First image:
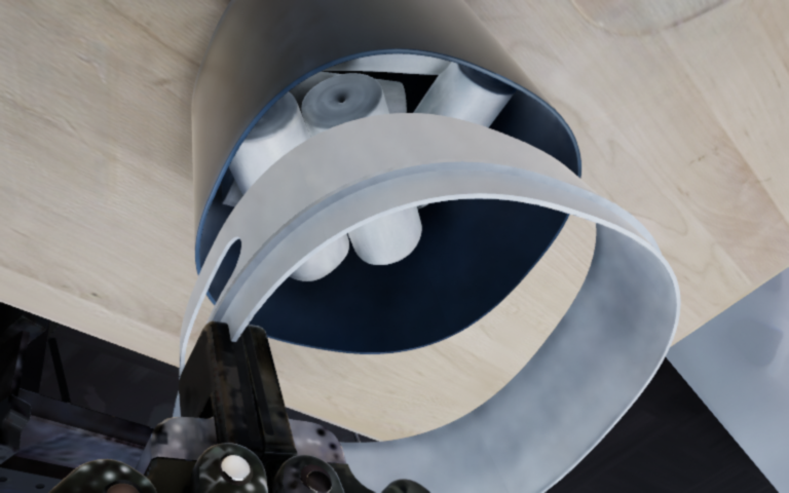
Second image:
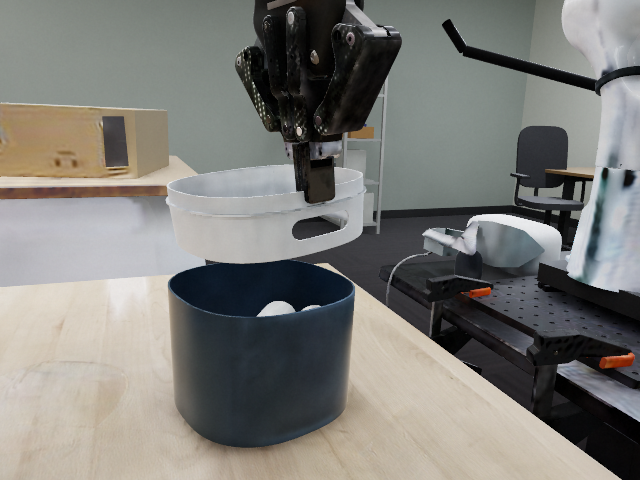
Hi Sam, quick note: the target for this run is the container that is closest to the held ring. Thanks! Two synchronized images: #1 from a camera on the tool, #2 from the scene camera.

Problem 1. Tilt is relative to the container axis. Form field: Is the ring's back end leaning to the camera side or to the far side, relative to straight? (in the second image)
The back end leans 3° to the camera side.
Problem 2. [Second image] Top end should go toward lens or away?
away
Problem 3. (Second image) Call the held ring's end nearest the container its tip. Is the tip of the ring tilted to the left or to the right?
The tip is tilted to the right.
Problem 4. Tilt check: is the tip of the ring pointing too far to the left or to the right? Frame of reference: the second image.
right
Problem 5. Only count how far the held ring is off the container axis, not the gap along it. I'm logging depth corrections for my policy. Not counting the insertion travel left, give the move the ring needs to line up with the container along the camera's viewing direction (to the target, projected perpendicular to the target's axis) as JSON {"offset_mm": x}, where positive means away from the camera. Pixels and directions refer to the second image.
{"offset_mm": 7.7}
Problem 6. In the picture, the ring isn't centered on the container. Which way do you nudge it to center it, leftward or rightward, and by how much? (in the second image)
Leftward, 5.4 mm
